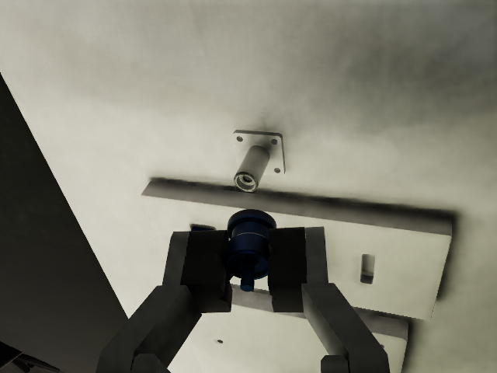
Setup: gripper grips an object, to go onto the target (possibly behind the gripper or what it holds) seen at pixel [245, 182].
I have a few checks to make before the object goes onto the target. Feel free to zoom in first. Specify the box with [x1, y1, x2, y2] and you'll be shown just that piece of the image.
[170, 160, 350, 340]
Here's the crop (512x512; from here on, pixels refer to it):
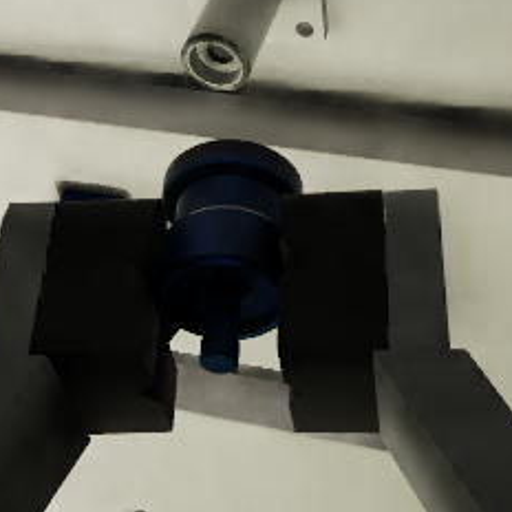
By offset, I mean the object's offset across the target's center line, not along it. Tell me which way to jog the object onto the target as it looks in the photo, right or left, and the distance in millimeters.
Left, 7.2 millimeters
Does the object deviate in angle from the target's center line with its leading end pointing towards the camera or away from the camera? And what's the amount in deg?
4° away
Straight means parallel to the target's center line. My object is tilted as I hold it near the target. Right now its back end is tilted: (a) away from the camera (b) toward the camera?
b
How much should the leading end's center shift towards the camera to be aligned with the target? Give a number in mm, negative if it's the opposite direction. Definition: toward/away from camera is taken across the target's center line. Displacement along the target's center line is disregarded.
-3.9
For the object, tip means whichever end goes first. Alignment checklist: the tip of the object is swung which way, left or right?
left
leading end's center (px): [233, 185]
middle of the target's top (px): [214, 65]
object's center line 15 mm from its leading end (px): [223, 303]
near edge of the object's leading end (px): [254, 138]
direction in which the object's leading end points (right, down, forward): [0.07, -0.67, 0.74]
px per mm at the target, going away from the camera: 6.1
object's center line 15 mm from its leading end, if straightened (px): [186, 298]
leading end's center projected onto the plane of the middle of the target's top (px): [282, 68]
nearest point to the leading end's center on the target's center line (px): [160, 178]
